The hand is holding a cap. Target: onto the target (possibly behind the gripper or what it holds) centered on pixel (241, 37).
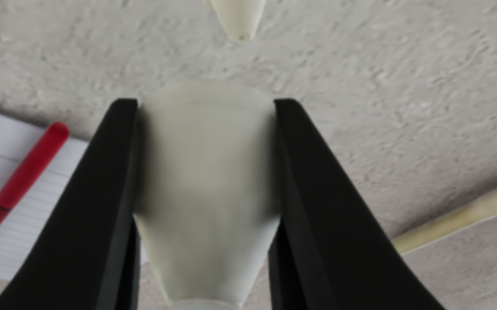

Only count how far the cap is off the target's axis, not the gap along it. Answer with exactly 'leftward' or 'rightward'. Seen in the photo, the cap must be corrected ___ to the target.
rightward
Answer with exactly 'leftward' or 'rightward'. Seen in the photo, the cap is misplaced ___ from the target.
leftward
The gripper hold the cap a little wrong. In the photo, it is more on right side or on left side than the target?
Left side
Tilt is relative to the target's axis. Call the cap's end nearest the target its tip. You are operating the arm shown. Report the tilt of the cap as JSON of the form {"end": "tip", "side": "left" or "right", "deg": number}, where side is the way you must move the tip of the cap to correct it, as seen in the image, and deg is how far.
{"end": "tip", "side": "left", "deg": 5}
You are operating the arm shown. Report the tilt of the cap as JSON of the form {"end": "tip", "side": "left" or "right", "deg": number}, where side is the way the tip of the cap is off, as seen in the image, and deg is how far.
{"end": "tip", "side": "right", "deg": 5}
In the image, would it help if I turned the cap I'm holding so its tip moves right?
No
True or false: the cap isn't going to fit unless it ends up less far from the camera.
False
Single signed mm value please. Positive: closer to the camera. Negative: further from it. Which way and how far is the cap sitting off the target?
2.2
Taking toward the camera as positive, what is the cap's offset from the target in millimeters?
2.2 mm
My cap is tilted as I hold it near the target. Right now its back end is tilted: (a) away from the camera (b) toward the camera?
a
